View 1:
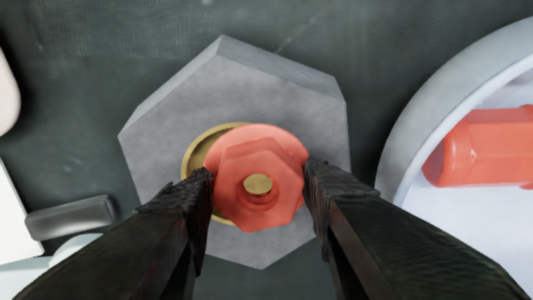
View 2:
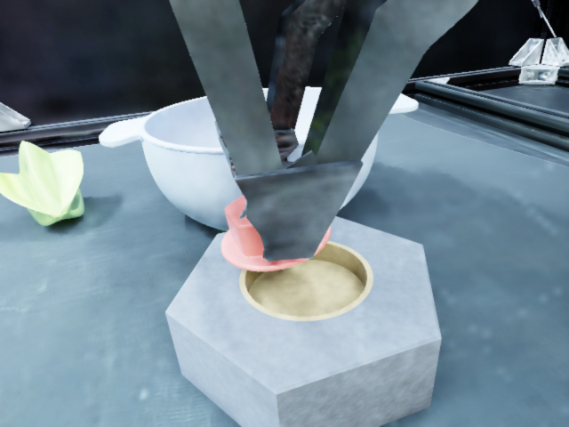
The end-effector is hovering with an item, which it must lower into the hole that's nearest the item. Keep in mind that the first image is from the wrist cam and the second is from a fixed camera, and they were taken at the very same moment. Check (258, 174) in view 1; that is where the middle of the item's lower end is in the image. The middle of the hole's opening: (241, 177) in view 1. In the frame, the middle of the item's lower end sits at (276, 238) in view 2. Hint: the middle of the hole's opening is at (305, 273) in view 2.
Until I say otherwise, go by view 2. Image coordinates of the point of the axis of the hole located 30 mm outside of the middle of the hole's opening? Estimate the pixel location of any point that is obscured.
(301, 186)
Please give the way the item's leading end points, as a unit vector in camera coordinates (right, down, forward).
[0.18, 0.86, 0.48]
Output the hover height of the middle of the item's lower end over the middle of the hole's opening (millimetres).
10.9
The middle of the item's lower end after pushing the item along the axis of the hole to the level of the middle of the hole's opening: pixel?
(278, 266)
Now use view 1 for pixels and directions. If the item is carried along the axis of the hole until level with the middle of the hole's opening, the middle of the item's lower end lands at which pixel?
(258, 158)
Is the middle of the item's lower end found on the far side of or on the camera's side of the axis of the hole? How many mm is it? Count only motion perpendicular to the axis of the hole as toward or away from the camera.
8.0 mm to the camera's side
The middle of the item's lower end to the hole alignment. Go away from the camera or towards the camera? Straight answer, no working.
Away
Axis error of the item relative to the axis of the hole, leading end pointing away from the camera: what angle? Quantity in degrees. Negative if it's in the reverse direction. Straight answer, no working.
7
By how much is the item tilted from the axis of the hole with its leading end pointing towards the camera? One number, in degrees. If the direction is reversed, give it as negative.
-7
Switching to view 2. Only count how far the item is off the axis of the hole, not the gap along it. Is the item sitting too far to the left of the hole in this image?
Yes
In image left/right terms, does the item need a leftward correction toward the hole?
No
